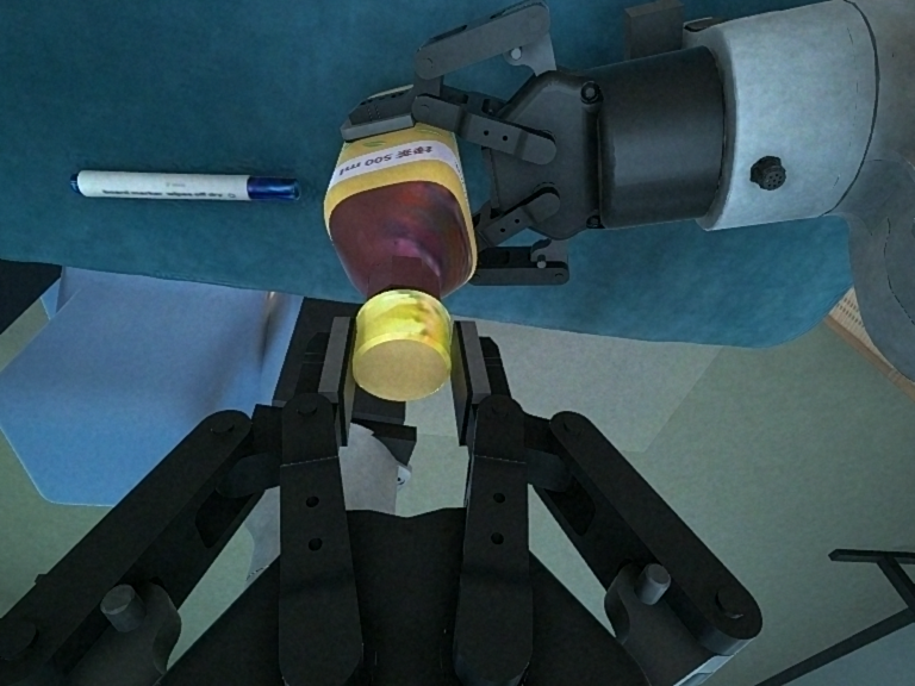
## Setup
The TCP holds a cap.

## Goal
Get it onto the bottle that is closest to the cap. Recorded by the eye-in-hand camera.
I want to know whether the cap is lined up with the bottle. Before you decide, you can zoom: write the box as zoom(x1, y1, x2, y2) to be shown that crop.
zoom(300, 240, 470, 410)
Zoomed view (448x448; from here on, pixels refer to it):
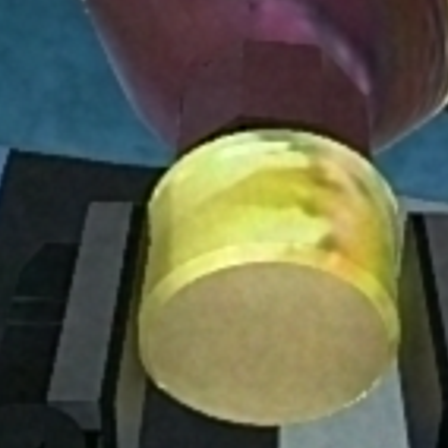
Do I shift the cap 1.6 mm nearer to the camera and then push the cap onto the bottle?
Yes. It's already straight, so go ahead.
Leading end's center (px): (274, 229)
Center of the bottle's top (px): (271, 199)
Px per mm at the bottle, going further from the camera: 5.9
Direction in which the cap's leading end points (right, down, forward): [-0.08, -0.65, 0.75]
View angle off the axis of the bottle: 37.2°
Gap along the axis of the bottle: 4.3 mm
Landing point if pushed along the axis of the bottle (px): (274, 209)
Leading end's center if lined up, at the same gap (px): (271, 219)
